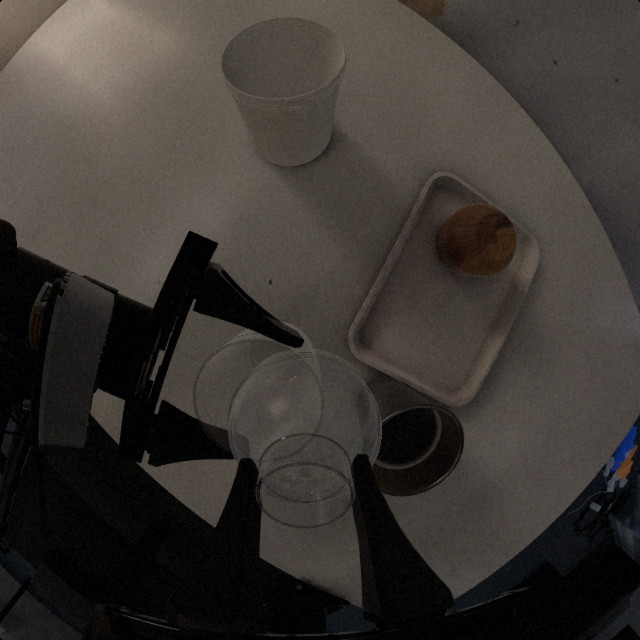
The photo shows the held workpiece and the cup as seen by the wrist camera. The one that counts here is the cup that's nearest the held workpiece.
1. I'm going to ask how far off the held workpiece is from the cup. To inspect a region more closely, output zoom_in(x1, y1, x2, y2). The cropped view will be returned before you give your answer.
zoom_in(140, 280, 480, 620)
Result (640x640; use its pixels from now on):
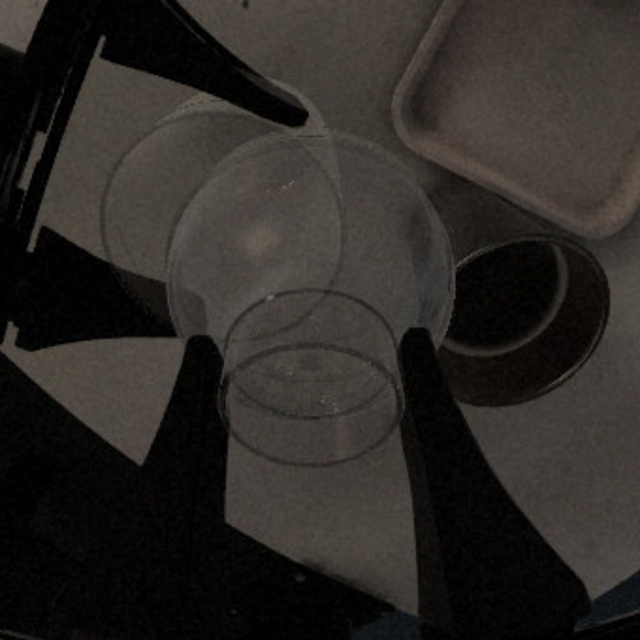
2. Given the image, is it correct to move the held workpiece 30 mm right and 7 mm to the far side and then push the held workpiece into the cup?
Not yet. That move goes the wrong way. Swing the held workpiece's back end 6° to the near side, pivoting on its leading end. Move the held workpiece 30 mm left and 7 mm to the far side. Then slide it straight in.
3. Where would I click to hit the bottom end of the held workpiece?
(311, 244)
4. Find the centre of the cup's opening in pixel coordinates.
(219, 236)
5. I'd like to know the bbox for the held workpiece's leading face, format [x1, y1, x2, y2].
[186, 125, 434, 342]
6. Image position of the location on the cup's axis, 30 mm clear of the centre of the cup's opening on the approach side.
(203, 274)
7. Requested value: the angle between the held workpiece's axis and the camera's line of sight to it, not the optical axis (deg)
29°
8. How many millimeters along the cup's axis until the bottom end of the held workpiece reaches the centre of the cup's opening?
7 mm
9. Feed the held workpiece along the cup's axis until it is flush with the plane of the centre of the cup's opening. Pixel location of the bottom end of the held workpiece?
(311, 236)
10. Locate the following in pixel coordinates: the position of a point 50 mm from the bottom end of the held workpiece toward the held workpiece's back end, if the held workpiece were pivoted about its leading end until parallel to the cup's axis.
(309, 323)
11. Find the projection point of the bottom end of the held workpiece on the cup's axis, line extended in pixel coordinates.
(216, 243)
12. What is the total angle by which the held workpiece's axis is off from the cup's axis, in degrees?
6°
